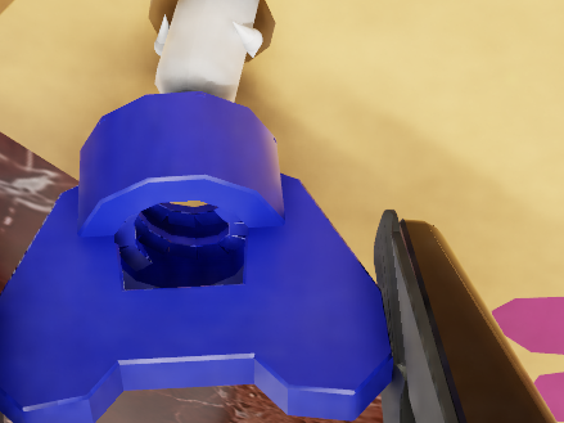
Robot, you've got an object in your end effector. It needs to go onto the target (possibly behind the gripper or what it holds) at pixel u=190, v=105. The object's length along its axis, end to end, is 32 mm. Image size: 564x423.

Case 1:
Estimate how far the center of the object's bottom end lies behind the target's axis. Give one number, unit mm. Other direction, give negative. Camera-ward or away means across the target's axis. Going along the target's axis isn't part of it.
4.6
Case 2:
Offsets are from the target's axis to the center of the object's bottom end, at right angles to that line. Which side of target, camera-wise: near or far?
Far.
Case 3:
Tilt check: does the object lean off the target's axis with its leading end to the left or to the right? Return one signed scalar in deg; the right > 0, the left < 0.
-13
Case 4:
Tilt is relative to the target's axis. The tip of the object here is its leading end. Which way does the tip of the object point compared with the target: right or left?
Left
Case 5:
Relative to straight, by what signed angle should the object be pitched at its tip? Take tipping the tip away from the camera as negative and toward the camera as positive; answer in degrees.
+5°
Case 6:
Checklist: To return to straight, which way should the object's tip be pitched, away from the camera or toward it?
The tip should be pitched 5° toward the camera.
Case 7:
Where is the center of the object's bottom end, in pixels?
[179, 158]
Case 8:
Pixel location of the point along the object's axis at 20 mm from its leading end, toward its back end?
[185, 308]
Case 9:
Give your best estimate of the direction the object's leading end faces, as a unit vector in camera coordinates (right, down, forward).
[-0.01, -0.72, 0.70]
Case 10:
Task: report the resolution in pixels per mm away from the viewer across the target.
6.1
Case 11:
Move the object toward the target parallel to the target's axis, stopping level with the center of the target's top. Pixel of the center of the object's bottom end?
[186, 133]
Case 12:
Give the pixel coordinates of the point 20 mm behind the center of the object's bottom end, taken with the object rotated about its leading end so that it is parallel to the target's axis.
[137, 311]
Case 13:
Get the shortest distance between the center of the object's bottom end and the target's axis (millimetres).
4.6
